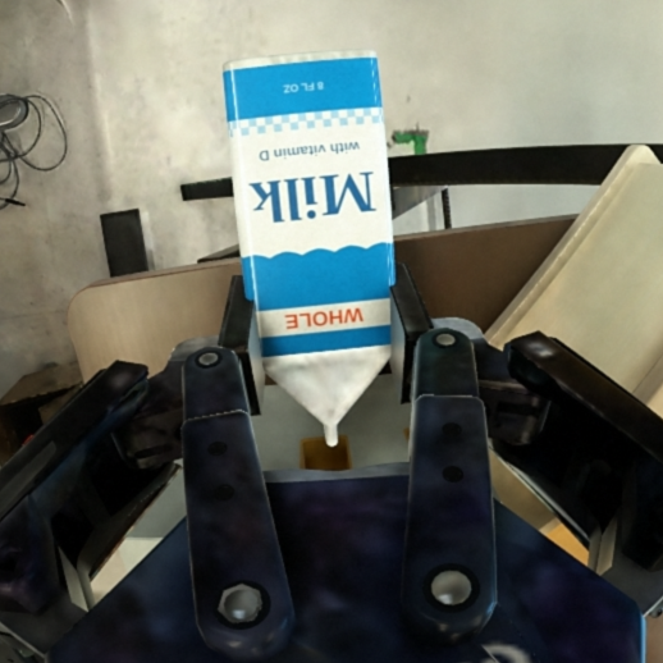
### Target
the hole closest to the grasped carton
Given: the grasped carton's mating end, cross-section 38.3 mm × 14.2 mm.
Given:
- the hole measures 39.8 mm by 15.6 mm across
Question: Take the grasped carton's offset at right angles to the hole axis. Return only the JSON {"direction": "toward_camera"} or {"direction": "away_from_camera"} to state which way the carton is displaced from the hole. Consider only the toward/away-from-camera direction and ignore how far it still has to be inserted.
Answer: {"direction": "away_from_camera"}
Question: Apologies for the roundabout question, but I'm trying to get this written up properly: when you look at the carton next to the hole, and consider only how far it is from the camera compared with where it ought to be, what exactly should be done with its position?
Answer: Move it closer to the camera
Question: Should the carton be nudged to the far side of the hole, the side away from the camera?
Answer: No
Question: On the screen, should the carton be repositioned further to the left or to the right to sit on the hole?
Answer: It should be repositioned further to the left.
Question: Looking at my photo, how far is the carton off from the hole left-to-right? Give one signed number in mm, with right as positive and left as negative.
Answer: +1.9 mm
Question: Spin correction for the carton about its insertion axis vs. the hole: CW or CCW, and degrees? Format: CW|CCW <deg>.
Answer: CW 2
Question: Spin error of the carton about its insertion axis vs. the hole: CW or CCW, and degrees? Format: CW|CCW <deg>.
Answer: CCW 2
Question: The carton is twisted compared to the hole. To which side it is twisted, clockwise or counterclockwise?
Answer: Counterclockwise
